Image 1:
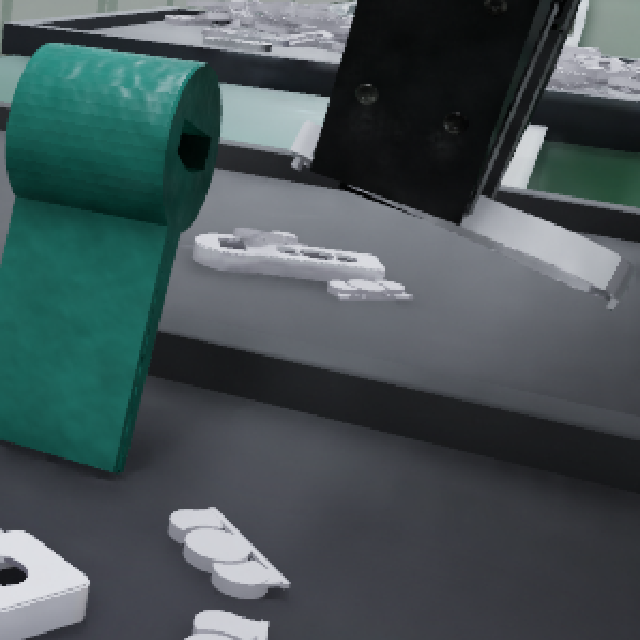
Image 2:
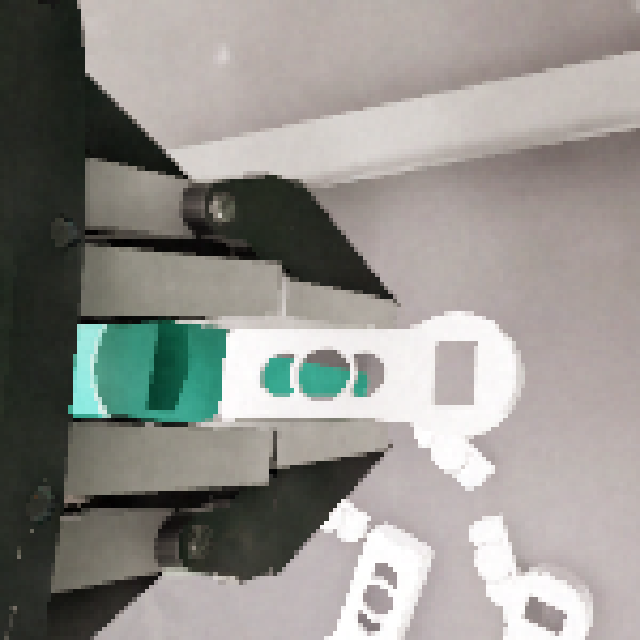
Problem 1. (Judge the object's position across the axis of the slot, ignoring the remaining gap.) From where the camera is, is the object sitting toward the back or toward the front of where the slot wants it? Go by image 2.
front

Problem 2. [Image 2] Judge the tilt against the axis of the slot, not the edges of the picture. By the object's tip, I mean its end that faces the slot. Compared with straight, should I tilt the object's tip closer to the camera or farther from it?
Farther from the camera.

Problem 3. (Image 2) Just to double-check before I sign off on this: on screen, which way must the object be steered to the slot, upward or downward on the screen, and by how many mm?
Upward, 2 mm

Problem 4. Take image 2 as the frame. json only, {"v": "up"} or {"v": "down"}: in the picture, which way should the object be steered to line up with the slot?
{"v": "up"}
